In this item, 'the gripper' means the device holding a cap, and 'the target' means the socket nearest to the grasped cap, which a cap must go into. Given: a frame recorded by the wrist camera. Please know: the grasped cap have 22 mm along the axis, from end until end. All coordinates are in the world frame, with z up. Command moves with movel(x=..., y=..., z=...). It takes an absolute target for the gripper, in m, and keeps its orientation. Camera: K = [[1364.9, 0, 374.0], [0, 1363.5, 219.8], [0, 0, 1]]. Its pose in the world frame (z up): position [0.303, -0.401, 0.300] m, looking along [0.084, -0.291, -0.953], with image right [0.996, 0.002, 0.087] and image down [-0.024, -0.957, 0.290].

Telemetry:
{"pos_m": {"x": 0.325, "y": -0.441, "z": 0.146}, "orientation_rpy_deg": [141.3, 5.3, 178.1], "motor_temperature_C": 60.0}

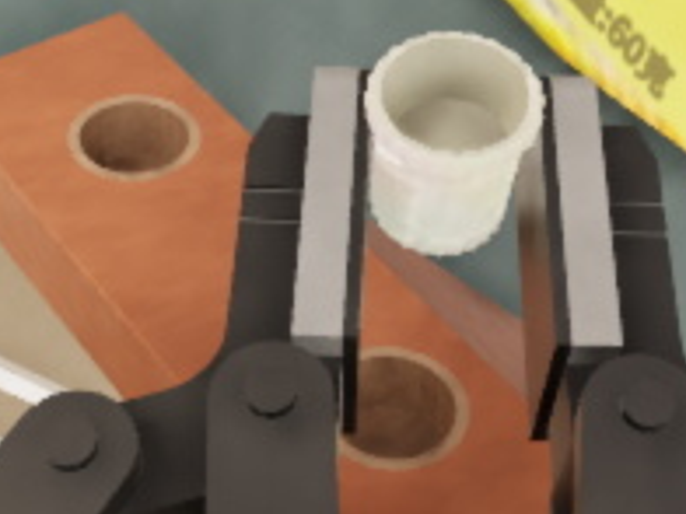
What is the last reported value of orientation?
[141.3, 5.3, 178.1]
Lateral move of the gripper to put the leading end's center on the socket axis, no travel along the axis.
movel(x=0.321, y=-0.443, z=0.149)
